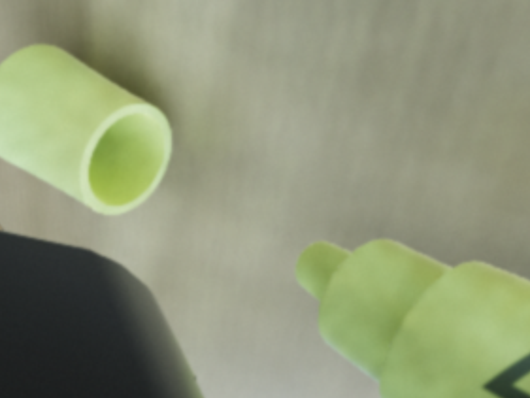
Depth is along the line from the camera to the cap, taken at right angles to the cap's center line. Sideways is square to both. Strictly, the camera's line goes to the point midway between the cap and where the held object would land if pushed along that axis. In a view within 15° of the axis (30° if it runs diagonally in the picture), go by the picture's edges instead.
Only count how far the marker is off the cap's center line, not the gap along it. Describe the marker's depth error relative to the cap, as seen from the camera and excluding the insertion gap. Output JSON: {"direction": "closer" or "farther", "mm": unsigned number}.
{"direction": "closer", "mm": 5.4}
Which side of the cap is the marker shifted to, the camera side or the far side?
The camera side, 5.4 mm.
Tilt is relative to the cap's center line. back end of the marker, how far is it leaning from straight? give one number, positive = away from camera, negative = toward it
-9°
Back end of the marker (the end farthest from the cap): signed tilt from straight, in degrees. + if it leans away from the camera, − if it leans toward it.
-9°
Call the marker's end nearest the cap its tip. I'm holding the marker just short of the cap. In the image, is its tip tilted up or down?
Up
